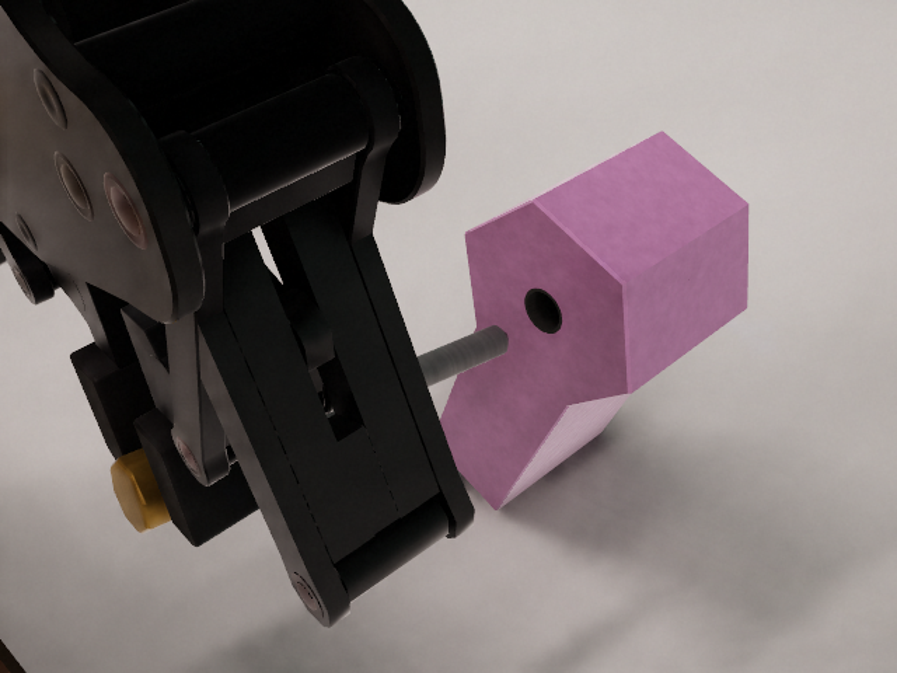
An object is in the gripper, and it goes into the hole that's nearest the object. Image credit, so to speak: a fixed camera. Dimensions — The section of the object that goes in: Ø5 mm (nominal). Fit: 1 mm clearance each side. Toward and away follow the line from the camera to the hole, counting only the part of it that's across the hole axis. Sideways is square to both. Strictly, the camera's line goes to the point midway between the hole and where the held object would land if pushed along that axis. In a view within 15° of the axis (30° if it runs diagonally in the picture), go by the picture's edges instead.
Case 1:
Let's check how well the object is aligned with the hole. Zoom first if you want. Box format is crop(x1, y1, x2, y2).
crop(400, 250, 620, 470)
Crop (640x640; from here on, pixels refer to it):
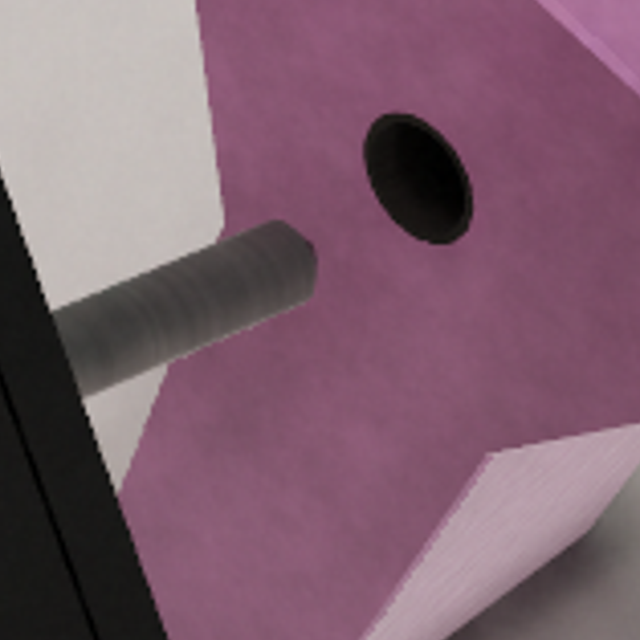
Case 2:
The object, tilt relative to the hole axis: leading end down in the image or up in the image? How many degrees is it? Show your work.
Leading end at (304,254)
10 mm back along its center line: (166,313)
If it were straight, that would be at (176,334)
The difference has a component of 23.2 px up in the image
At about 18.61 px/mm, that's 23.2 / 18.61 = 1.2 mm
Its tail end leans asin(1.2 / 10) = 7° that way, so its leading end points down in the image
Answer: down, 7°
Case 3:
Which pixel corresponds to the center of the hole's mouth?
(417,179)
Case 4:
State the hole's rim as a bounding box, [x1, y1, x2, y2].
[371, 122, 465, 235]
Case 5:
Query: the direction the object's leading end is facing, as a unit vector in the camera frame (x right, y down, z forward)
[0.77, -0.32, 0.55]
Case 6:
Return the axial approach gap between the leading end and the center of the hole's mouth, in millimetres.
8.3 mm
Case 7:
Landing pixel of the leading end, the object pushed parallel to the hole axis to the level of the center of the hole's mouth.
(403,192)
